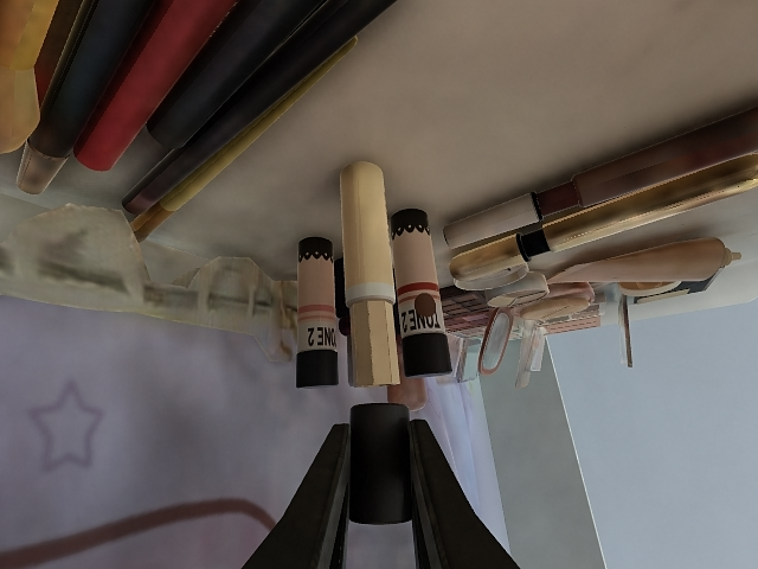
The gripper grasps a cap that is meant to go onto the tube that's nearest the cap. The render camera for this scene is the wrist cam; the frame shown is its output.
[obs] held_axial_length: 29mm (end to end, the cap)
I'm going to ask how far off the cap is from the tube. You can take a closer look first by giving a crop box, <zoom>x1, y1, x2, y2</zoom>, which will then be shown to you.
<zoom>250, 349, 470, 569</zoom>
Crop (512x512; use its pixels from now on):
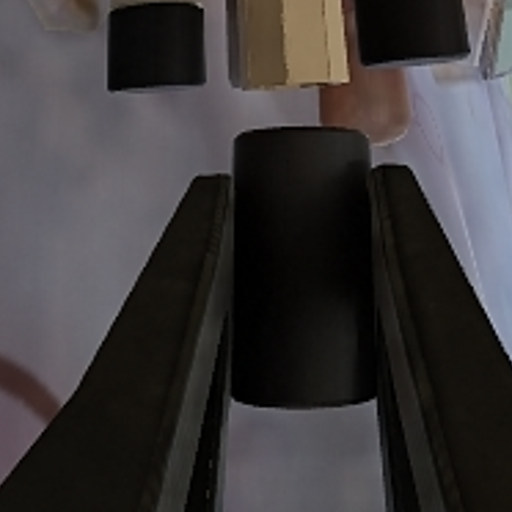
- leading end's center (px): (301, 134)
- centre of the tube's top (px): (295, 86)
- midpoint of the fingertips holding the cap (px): (301, 199)
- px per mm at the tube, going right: 7.6
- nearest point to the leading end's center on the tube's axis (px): (299, 135)
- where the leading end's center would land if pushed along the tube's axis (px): (297, 88)
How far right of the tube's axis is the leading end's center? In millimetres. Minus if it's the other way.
0.3
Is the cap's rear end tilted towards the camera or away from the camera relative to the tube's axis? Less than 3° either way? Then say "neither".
towards
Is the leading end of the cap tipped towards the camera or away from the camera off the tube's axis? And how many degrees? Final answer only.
7.4° away
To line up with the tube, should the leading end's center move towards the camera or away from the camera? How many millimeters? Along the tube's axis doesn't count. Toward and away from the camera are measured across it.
Can't tell exactly from this view: somewhere between 14.0 mm towards and 16.0 mm away. I'd look again from closer, or from another side.
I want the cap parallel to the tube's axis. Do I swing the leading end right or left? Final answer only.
left
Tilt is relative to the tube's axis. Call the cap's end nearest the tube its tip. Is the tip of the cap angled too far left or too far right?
Too far right
